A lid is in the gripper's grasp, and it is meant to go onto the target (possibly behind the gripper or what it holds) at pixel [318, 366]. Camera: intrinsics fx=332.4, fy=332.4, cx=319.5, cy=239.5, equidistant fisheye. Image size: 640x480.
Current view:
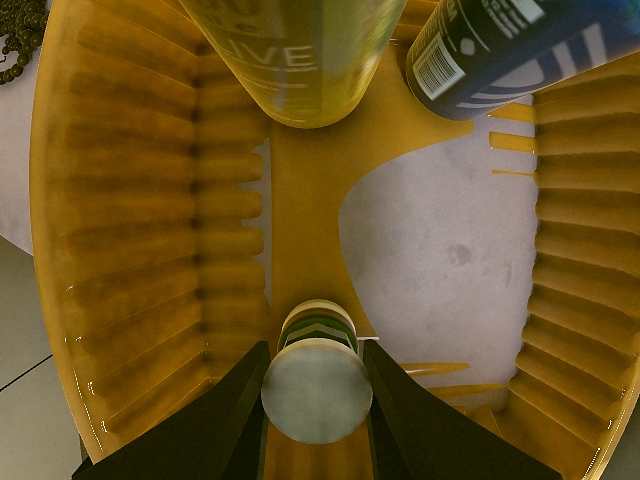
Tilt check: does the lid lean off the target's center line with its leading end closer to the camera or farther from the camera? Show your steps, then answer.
Leading end at (317, 387)
10 mm back along its center line: (316, 400)
If it were straight, that would be at (316, 406)
The difference has a component of 5.6 px closer to the camera
At about 2.79 px/mm, that's 5.6 / 2.79 = 2.0 mm
Its back end leans asin(2.0 / 10) = 12° that way, so its leading end points farther from the camera
Answer: farther

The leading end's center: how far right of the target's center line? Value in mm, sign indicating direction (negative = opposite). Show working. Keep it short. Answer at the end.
Leading end at (317, 387), target at (318, 366)
Gap along the axis ≈ 9.7 mm
Pushed straight on, it lands at (317, 372)
Its miss has a component of 0.6 px left
Scale that way ≈ 2.99 px/mm
Offset = 0.6 / 2.99 = 0.2 mm
Answer: -0.2
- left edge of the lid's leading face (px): (264, 385)
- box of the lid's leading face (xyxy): [265, 337, 369, 432]
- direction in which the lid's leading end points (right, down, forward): [0.00, 0.08, 1.00]
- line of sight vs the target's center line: 29°
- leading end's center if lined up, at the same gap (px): (317, 381)
